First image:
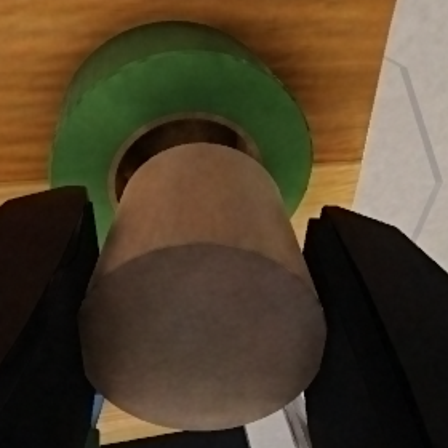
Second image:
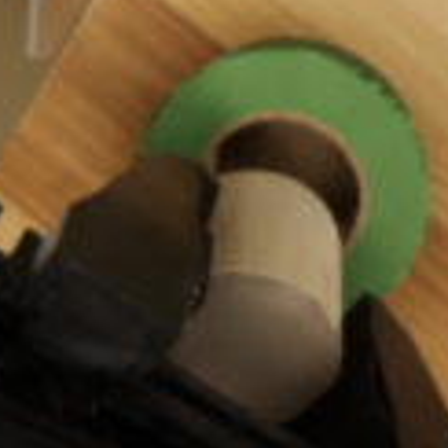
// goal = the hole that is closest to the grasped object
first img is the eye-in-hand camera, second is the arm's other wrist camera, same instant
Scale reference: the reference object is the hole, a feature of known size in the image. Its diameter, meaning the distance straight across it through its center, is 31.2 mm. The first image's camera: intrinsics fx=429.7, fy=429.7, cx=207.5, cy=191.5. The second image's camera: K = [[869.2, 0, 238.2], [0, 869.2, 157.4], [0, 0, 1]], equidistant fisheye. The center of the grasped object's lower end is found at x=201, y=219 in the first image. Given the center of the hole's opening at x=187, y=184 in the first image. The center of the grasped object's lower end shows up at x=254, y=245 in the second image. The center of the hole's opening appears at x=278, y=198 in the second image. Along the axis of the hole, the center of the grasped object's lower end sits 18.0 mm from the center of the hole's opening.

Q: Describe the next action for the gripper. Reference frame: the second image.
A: Tilt the grasped object's tail end 7° left and 11° closer to the camera, pivoting on its leading end. Move the grasped object 1 mm right and 4 mm closer to the camera. Then slide it straight in.
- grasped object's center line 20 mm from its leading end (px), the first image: x=201, y=292
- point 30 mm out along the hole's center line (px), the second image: x=259, y=250
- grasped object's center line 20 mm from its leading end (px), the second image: x=245, y=313
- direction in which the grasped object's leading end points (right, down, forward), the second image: [0.08, -0.44, 0.90]
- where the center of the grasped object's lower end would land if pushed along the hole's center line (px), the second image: x=266, y=215
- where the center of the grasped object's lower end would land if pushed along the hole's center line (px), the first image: x=186, y=168
